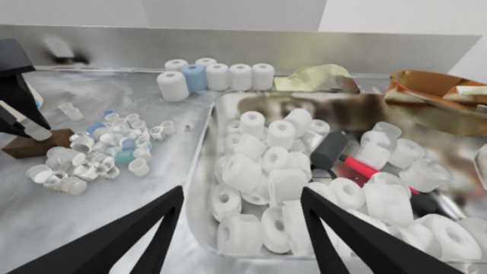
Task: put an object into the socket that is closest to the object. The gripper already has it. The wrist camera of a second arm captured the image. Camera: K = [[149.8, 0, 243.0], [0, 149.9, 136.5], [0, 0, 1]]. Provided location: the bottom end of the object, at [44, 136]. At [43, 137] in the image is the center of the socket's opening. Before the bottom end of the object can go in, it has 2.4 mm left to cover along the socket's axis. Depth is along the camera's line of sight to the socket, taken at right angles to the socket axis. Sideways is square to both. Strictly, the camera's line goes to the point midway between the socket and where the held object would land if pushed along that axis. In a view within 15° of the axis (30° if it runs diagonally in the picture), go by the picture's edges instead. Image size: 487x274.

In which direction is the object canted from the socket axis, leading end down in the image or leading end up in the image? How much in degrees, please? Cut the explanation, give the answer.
Up, 1.2 degrees
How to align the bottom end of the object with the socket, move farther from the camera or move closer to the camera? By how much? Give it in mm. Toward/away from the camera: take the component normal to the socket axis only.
Can't tell exactly from this view: probably between 5 mm closer and 6 mm farther. I'd look again from closer, or from another side.
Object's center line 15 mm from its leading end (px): [34, 129]
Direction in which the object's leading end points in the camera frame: [-0.05, 0.69, 0.72]
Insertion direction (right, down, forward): [-0.02, 0.72, 0.69]
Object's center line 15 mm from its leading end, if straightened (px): [34, 128]
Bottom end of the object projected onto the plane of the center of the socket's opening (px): [46, 137]
